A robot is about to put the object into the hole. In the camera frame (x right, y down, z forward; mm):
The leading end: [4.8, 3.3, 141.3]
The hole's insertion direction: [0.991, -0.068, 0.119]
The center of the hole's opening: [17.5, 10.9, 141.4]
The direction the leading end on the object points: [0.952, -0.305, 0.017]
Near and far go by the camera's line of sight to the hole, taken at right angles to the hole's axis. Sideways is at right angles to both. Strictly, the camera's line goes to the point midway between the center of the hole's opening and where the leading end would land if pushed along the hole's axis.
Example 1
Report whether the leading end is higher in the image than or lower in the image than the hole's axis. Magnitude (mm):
higher, 8.5 mm

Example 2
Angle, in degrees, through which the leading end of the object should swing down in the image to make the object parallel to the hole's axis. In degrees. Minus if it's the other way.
14

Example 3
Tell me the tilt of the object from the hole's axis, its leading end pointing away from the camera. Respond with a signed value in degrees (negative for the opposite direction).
-7

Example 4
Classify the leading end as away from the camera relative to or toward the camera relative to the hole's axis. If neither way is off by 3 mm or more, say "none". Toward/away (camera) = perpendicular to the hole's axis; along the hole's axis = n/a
none
